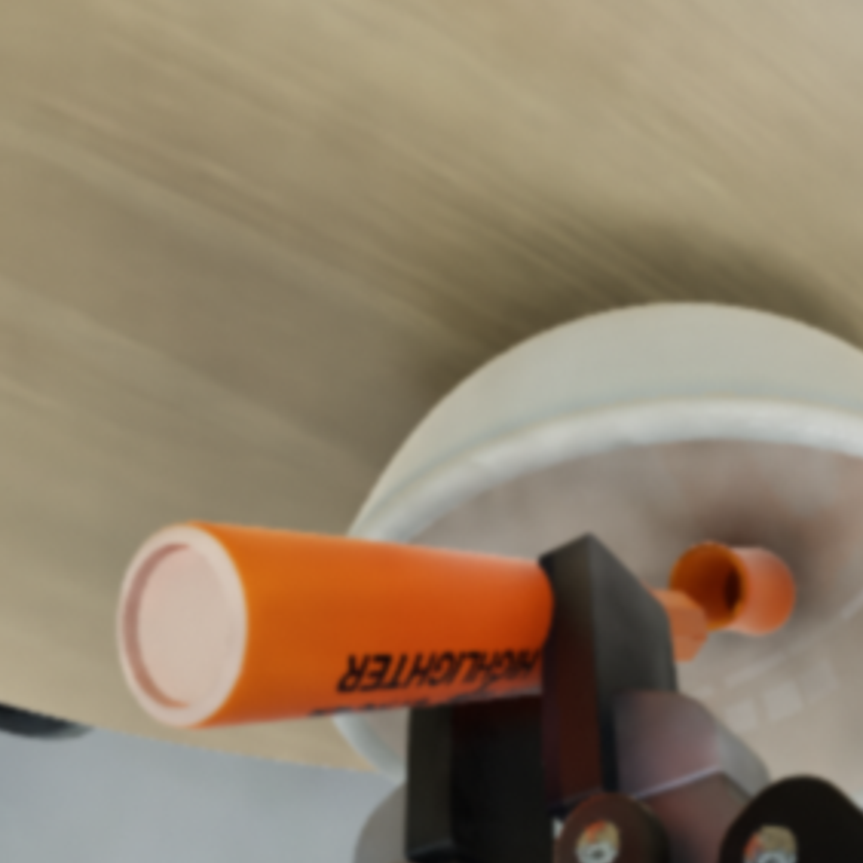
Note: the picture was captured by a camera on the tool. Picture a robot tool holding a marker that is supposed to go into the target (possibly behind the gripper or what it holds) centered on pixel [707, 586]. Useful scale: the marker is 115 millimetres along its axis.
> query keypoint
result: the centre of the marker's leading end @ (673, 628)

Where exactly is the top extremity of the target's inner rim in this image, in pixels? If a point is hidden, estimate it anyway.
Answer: (708, 549)
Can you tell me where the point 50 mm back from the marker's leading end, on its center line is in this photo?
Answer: (542, 627)
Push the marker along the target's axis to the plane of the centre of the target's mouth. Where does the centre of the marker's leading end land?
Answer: (716, 628)
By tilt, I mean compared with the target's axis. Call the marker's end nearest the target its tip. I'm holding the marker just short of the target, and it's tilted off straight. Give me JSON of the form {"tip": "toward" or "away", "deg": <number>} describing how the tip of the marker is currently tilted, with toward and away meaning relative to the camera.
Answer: {"tip": "away", "deg": 4.2}
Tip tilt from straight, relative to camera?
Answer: 4.2° away from the camera.
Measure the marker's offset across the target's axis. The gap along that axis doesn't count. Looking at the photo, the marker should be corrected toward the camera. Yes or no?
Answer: No
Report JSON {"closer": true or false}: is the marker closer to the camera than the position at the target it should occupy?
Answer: {"closer": true}
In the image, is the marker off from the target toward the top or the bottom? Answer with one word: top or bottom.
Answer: bottom
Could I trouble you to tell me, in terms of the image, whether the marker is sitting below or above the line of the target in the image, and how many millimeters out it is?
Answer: Below, 8 mm
